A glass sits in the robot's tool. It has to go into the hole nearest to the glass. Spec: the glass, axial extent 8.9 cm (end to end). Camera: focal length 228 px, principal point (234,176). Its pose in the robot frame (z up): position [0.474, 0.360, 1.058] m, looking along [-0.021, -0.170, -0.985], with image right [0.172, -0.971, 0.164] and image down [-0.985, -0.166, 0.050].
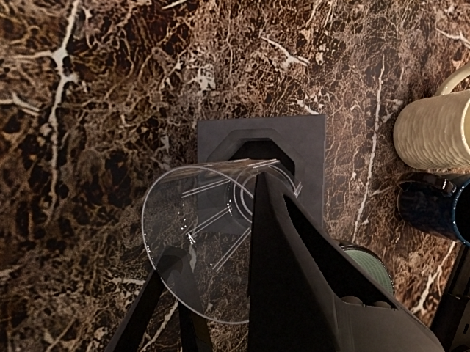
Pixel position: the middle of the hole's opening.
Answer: (252,179)

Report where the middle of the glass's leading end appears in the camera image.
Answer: (263,196)

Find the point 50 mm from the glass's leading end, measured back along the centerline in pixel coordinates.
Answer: (236,218)

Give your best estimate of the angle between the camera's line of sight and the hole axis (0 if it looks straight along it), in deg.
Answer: 14.8°

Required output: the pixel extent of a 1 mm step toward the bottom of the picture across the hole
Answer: 1.1

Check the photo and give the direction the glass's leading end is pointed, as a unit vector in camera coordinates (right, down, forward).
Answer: [0.45, -0.21, 0.87]

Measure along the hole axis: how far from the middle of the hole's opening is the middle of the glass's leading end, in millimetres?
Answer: Can't tell exactly when looking along the axis: about 0 to 14 mm. A side view would settle it.

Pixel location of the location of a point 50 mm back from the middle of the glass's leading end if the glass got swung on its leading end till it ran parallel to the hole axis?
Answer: (248,209)

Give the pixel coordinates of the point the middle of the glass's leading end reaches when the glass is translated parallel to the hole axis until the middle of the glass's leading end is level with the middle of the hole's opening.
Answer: (265,194)

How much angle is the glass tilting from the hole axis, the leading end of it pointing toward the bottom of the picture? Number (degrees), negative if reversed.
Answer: -8.0

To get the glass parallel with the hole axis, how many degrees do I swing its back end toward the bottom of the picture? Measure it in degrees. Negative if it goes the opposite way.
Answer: -8.0

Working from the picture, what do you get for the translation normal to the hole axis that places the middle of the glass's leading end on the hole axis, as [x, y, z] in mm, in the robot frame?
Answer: [11.0, 12.7, -5.0]

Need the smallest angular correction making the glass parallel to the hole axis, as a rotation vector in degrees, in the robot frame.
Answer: [8, 9, -3]

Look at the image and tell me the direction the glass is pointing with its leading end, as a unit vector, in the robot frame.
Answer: [0.27, -0.55, -0.79]

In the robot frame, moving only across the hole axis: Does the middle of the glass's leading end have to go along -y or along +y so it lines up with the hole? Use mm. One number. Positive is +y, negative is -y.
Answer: 12.7

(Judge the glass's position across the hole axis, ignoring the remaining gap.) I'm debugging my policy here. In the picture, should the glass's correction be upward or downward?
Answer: Upward

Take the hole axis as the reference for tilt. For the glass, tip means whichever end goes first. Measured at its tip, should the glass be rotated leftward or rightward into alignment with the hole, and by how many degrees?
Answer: Leftward, 9.2°

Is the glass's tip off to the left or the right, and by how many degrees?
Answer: The right, 9.2°
